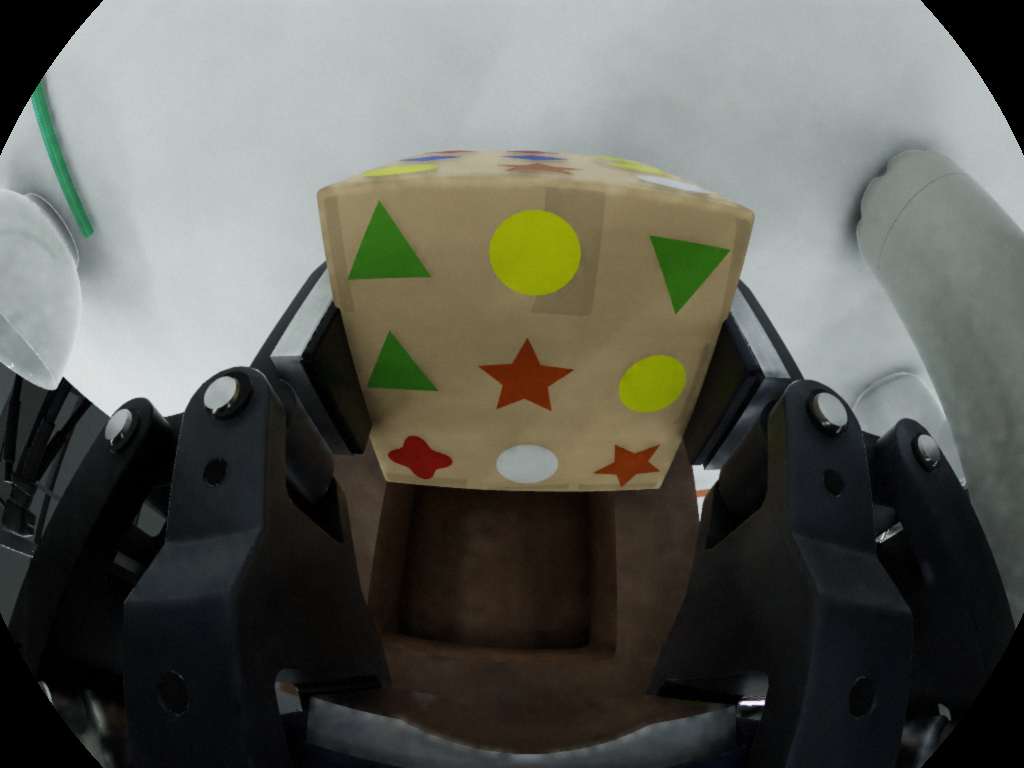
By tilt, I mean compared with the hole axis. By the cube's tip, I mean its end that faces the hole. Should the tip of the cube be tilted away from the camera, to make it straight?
Yes
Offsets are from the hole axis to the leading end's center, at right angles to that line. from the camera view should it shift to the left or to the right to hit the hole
to the left
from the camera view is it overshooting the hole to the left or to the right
to the right
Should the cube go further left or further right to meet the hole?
left
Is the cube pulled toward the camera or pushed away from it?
pushed
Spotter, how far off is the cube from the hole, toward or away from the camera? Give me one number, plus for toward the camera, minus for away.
-30 mm
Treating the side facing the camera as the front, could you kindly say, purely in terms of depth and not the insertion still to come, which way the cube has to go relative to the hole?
Toward the front
